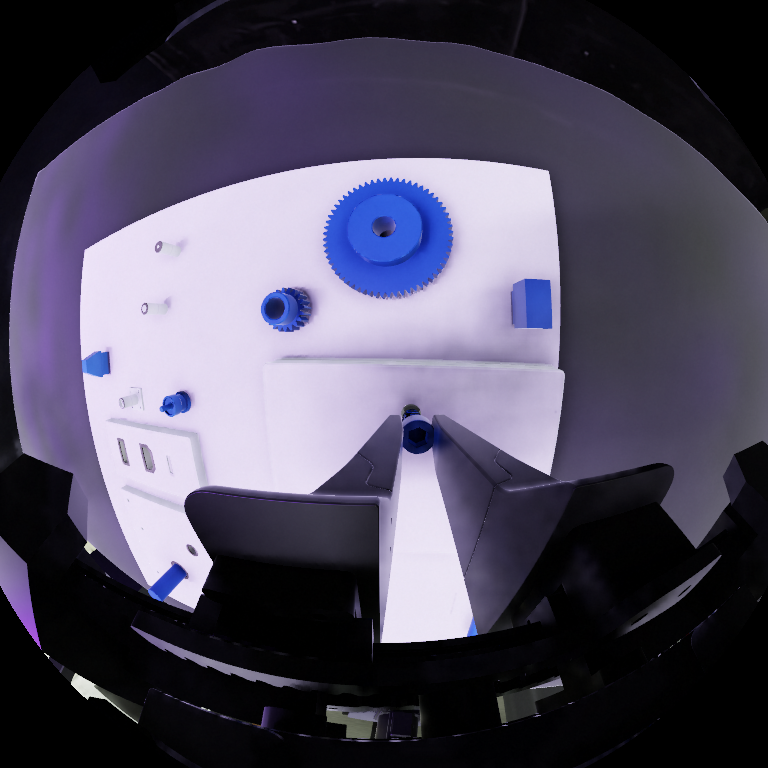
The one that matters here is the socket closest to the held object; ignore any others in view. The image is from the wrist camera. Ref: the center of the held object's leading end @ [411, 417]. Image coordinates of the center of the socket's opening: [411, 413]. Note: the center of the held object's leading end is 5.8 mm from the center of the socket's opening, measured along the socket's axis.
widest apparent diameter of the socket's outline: 19 px
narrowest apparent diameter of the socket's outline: 18 px
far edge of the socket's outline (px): [410, 423]
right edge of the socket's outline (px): [420, 414]
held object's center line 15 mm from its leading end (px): [414, 427]
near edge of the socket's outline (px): [412, 404]
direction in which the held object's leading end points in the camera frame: [0.02, -0.14, 0.99]
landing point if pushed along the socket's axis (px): [411, 414]

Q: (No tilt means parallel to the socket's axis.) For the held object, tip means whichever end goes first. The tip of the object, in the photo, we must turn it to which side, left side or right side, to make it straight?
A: right

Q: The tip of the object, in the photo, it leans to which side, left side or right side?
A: left

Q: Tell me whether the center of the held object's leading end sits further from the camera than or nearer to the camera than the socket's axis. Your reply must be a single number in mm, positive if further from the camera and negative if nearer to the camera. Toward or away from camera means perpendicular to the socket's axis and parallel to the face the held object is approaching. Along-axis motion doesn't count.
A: 0.1
